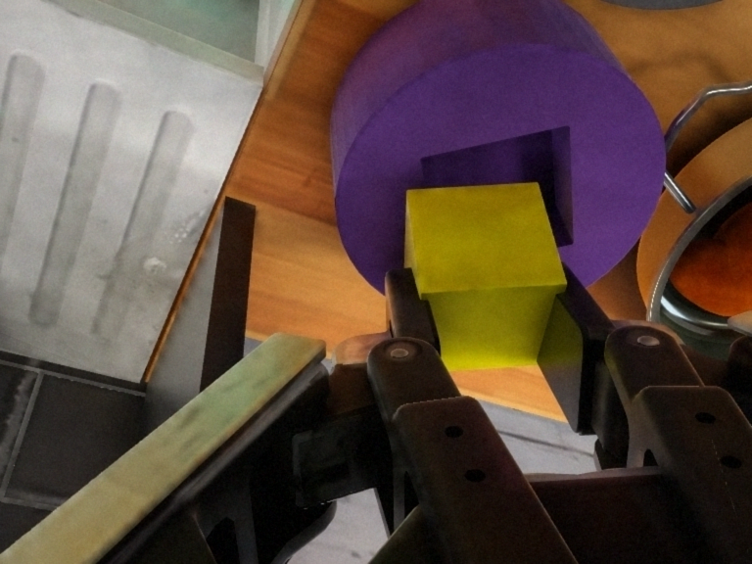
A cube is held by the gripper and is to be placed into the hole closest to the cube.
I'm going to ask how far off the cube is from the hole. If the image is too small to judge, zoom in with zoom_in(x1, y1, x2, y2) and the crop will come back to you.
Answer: zoom_in(310, 30, 730, 450)
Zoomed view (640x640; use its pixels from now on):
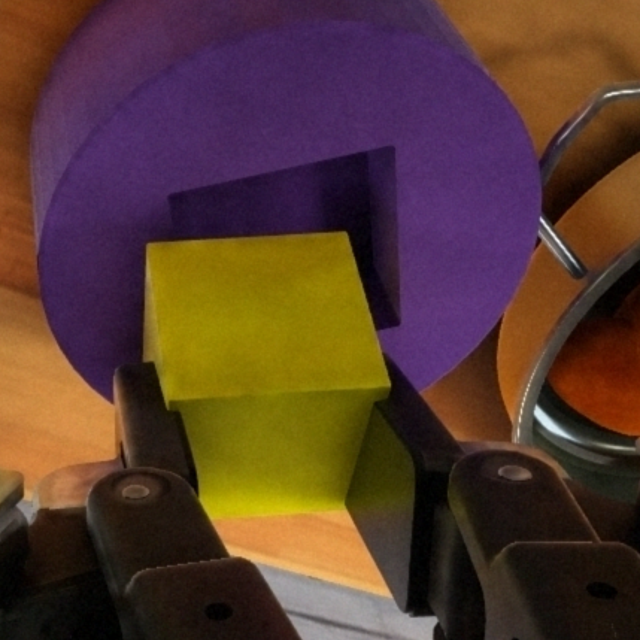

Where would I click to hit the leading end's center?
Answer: [238, 306]

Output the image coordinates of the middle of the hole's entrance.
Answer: [290, 263]

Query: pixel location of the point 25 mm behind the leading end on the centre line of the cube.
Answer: [264, 439]

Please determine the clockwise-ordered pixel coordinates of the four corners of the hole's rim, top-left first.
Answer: [166, 194], [395, 144], [401, 326], [199, 367]

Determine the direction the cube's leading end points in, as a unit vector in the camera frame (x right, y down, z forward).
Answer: [-0.07, -0.78, 0.62]

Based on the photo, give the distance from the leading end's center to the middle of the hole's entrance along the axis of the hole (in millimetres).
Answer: 3 mm

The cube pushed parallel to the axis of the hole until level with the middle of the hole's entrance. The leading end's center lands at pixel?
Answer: [234, 293]

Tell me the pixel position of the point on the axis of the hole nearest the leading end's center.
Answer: [295, 276]

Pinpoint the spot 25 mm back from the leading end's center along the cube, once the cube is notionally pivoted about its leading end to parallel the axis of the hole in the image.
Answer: [270, 416]

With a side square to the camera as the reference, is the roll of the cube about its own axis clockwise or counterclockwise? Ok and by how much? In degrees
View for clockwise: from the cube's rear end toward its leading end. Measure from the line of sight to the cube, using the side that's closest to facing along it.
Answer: clockwise, 12°

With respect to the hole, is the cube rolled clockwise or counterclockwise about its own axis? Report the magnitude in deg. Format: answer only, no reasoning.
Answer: clockwise, 10°

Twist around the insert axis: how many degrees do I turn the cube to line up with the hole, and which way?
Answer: 10°, counterclockwise

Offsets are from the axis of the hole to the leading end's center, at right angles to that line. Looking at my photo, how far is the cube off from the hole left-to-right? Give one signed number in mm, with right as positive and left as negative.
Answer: -9 mm

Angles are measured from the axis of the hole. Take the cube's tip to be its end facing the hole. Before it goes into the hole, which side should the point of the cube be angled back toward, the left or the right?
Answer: It should be angled back toward the left.

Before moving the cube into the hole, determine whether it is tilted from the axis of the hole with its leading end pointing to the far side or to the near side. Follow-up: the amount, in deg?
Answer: near side, 10°

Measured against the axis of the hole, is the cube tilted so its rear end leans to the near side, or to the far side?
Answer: far side

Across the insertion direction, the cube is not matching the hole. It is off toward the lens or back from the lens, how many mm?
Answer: Back from the lens, 2 mm.

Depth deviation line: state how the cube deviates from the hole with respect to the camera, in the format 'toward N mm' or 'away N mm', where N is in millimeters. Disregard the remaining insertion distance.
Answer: away 2 mm
